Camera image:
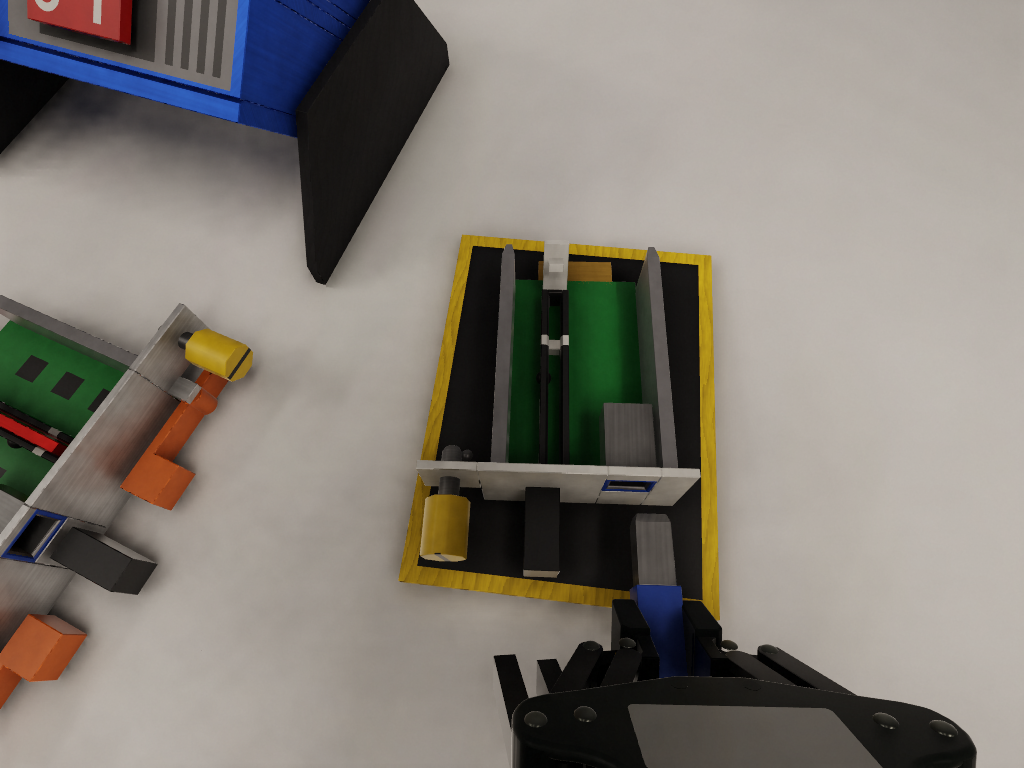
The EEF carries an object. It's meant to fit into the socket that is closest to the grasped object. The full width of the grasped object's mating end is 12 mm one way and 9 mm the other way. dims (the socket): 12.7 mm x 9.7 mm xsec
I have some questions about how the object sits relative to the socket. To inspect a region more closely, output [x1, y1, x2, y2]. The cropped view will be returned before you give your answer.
[530, 460, 740, 670]
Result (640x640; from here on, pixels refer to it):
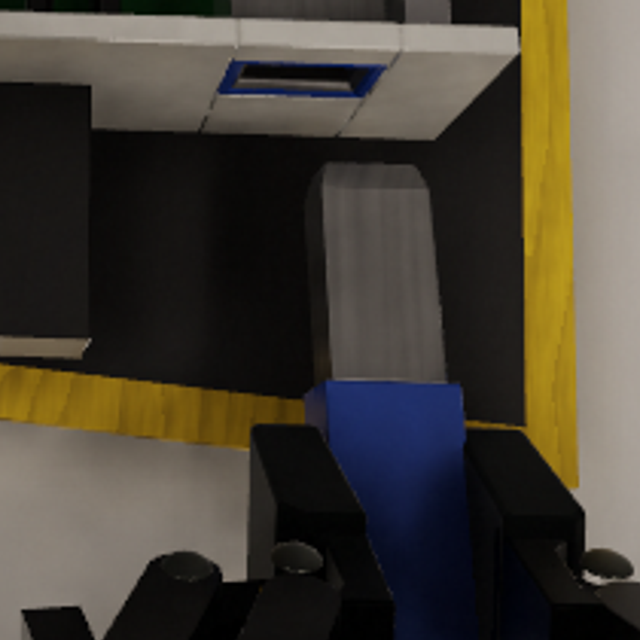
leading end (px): (363, 170)
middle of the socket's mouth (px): (300, 80)
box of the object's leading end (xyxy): [307, 160, 421, 180]
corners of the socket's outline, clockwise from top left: (246, 65), (370, 69), (352, 94), (233, 91)
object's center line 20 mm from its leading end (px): (377, 358)
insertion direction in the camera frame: [0.04, -0.90, 0.43]
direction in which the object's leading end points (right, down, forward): [0.03, -0.90, 0.44]
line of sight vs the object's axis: 77°
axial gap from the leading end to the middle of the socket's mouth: 8.9 mm
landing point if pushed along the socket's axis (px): (358, 91)

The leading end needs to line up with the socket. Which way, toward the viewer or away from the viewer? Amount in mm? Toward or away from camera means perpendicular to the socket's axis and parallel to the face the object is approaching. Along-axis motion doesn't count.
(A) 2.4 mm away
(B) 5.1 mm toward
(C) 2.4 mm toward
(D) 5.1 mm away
B

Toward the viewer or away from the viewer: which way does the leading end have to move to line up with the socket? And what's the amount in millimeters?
5.1 mm toward

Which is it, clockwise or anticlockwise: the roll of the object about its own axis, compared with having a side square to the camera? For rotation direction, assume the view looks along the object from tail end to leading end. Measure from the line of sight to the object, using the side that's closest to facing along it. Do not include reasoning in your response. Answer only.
clockwise

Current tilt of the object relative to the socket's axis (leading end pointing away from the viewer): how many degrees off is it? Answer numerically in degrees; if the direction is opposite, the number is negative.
0
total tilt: 1°
